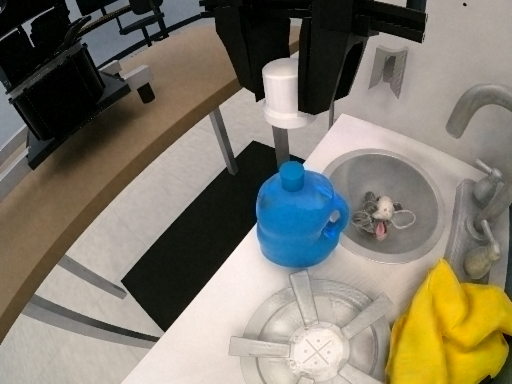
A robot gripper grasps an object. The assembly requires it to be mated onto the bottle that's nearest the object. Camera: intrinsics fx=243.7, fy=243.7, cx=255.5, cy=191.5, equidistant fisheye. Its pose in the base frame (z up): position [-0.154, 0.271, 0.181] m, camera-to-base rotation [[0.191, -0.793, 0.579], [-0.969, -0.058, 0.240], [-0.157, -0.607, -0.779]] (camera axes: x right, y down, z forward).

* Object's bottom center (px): (291,112)
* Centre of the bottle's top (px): (291,169)
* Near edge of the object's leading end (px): (293,129)
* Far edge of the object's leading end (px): (290,97)
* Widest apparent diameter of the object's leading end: 55 px
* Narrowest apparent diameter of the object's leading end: 32 px
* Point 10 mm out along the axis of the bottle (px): (291,157)
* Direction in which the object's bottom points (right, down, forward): [0.18, 0.58, 0.79]
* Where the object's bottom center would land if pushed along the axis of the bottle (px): (295,176)
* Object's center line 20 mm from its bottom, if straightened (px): (288,73)
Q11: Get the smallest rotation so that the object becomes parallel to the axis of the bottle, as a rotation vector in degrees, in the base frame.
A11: [1, 2, 0]
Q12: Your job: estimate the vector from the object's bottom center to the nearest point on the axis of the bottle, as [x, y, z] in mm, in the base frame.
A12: [5.1, 2.8, 0.0]
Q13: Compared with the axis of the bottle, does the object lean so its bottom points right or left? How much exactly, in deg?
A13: Right, 1°
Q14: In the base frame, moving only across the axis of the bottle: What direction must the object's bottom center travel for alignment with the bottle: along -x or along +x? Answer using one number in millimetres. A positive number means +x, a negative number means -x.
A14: 5.1
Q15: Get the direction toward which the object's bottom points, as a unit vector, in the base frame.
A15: [0.03, -0.02, -1.00]
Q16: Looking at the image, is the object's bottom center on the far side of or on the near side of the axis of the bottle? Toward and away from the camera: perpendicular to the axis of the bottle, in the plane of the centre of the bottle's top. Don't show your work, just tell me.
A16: Near side
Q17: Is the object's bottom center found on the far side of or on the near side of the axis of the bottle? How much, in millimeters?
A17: Near side, 5.4 mm
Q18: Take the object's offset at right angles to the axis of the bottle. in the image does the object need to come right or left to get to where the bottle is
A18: left
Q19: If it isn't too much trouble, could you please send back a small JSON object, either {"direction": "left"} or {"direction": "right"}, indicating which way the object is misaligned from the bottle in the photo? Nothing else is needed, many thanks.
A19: {"direction": "right"}
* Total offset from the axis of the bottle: 5.8 mm
